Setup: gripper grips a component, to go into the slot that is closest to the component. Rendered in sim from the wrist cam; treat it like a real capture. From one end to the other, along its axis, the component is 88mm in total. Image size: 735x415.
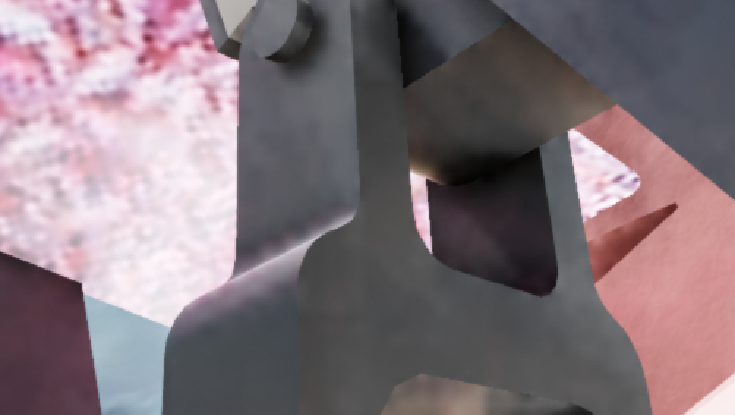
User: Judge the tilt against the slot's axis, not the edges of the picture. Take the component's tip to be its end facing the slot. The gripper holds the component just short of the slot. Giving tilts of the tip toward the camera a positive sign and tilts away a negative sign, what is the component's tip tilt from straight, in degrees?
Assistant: +10°
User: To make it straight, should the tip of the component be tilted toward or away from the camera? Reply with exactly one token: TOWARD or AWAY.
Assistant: AWAY
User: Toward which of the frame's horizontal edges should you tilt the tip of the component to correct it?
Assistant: Toward the top edge
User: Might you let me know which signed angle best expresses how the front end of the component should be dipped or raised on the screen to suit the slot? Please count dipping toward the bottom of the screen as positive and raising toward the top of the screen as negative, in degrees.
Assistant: -9°
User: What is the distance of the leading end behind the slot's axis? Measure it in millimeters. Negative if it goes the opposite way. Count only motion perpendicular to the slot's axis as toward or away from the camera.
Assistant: -3.3
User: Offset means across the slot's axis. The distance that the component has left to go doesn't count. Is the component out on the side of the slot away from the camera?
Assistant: No
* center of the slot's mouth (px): [534, 307]
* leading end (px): [512, 291]
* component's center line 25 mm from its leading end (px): [383, 224]
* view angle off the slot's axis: 40°
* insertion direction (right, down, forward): [0.67, 0.29, 0.68]
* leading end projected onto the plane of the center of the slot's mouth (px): [552, 303]
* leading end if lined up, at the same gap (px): [494, 295]
